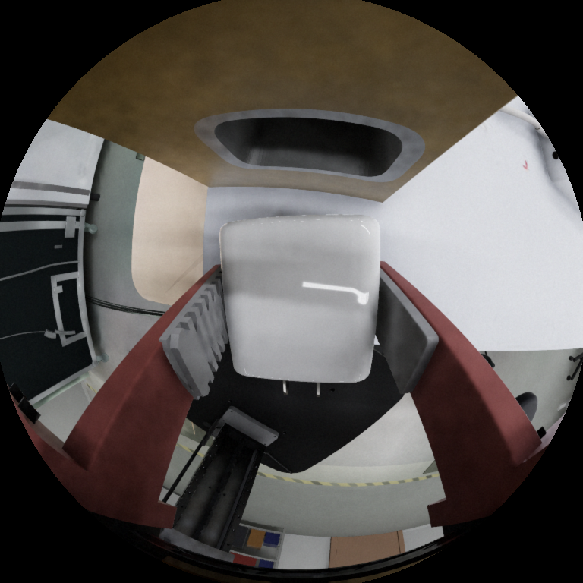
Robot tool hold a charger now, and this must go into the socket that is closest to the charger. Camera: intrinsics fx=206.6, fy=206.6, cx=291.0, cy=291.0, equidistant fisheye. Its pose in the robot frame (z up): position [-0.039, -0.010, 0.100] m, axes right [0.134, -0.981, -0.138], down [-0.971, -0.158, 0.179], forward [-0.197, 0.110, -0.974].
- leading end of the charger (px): (299, 220)
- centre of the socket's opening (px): (307, 148)
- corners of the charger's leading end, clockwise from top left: (211, 222), (384, 213), (364, 225), (246, 229)
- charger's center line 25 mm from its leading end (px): (301, 297)
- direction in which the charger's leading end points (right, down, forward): [-0.03, -0.98, -0.20]
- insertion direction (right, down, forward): [0.13, -0.97, -0.20]
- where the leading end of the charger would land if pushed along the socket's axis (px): (307, 159)
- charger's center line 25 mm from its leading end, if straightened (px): (288, 297)

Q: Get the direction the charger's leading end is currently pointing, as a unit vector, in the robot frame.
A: [0.99, 0.16, 0.03]

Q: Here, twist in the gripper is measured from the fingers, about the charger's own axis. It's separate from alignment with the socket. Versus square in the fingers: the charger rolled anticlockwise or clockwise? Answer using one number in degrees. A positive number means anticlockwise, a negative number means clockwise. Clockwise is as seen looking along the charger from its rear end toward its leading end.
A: 8

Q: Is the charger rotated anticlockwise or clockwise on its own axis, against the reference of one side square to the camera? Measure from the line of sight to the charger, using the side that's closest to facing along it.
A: anticlockwise

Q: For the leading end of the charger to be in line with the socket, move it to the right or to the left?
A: left

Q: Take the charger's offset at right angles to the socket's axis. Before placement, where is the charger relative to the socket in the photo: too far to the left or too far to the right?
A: It's too far to the right.

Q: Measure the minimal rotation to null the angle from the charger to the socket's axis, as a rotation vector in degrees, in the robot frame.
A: [0, 2, -9]

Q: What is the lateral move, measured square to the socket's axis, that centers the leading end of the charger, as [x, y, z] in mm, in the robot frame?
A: [0.0, -0.4, 8.3]

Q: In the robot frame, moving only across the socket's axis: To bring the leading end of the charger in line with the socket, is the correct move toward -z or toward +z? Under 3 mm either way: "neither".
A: +z

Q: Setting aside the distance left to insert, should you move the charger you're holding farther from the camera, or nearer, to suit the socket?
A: Nearer

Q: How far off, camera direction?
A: 8.3 mm too far from the camera.

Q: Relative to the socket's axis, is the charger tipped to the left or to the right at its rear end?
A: right

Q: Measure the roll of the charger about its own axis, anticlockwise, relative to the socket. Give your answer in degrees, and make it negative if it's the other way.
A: 1
